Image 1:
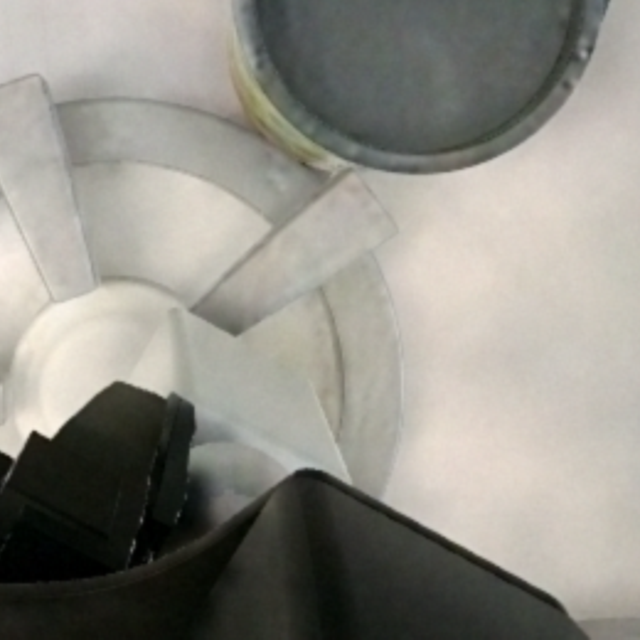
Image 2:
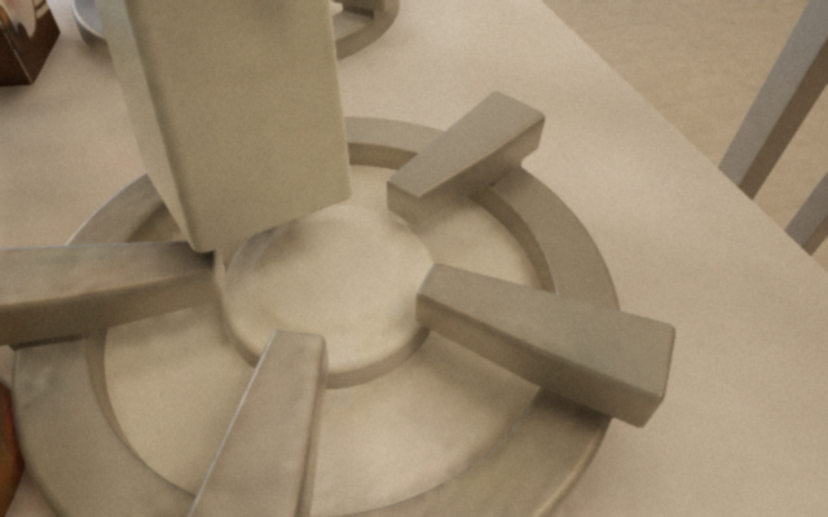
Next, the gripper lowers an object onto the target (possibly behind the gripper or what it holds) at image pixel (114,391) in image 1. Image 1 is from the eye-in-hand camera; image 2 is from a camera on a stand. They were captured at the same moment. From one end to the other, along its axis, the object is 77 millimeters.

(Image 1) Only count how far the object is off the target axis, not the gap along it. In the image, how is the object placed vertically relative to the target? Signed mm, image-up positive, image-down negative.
-1 mm

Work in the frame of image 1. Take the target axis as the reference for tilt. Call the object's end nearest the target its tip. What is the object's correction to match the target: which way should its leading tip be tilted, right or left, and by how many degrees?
Right, 2 degrees

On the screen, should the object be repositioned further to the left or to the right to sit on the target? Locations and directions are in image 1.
It should be repositioned further to the left.

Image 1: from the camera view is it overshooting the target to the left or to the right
to the right

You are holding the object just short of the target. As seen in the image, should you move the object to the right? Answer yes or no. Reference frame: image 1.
No

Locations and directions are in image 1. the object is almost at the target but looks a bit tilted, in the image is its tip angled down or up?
its tip is angled up.

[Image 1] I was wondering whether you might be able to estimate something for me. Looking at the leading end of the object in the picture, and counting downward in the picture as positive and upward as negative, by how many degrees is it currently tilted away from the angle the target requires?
-4°
